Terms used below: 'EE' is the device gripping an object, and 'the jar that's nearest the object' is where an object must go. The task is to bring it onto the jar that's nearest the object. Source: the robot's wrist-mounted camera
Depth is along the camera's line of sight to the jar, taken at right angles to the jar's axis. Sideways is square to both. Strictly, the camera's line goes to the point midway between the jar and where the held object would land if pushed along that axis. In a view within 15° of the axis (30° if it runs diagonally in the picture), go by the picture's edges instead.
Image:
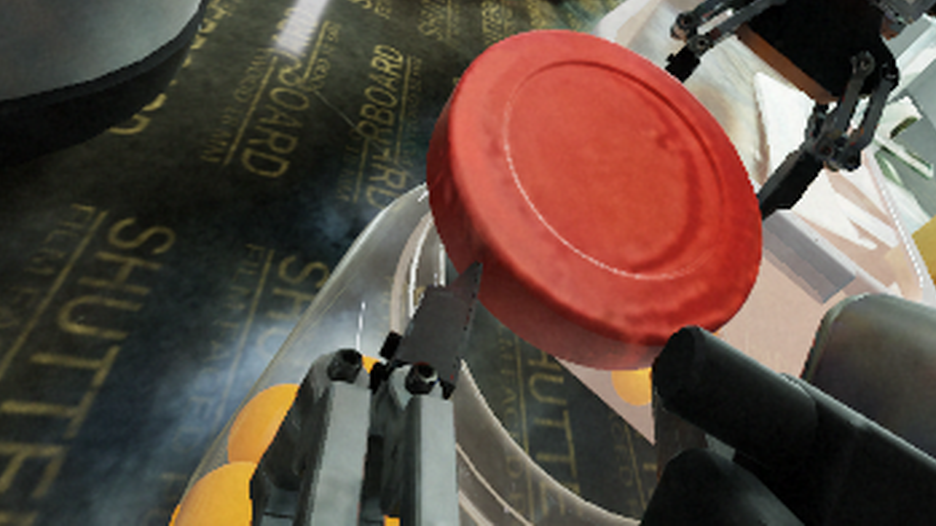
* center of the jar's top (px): (603, 307)
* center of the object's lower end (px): (592, 187)
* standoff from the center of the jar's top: 25.5 mm
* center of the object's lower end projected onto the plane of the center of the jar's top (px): (555, 228)
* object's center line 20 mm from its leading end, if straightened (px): (623, 152)
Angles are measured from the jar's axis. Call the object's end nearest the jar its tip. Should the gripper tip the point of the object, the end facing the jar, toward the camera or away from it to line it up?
Toward the camera
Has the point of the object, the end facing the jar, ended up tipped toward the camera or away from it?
Away from it
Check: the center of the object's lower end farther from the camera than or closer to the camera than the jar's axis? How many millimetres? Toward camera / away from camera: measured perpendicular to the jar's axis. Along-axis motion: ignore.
farther, 11.0 mm
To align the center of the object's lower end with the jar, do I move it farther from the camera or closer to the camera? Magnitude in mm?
closer, 11.0 mm
